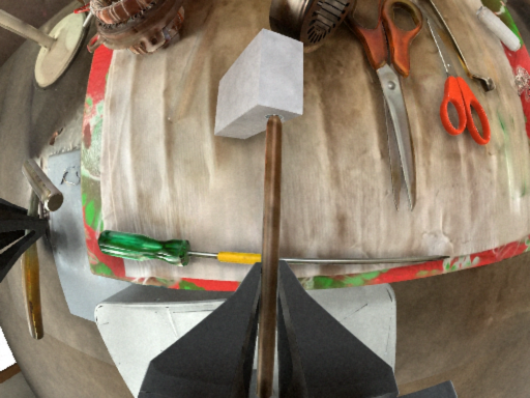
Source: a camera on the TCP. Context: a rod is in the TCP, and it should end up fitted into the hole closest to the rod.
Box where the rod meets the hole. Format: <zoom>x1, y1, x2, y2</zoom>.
<zoom>220, 70, 330, 180</zoom>
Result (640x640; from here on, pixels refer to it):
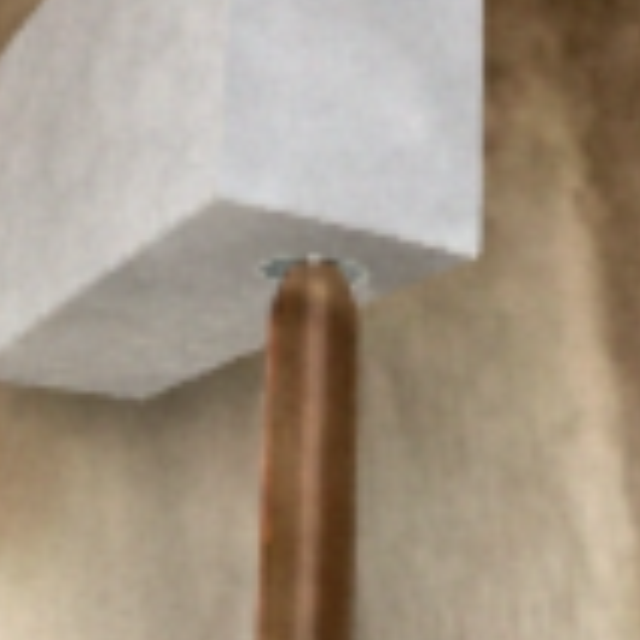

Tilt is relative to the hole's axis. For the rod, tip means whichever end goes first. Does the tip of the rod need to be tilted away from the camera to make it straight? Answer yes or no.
no

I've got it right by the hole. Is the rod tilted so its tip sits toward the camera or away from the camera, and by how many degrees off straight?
Tip away from the camera, 15°

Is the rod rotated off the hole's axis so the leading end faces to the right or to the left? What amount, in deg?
1° left

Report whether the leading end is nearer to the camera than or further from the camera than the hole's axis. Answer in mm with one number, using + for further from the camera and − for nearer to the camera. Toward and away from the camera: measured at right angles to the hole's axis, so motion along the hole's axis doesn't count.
-8

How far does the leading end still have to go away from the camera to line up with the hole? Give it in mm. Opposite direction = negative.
8
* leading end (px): (314, 278)
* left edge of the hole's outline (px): (260, 270)
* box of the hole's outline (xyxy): [261, 256, 364, 287]
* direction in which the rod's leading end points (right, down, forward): [0.04, -0.98, 0.22]
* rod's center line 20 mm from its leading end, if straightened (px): (305, 475)
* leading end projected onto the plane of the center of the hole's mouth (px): (316, 249)
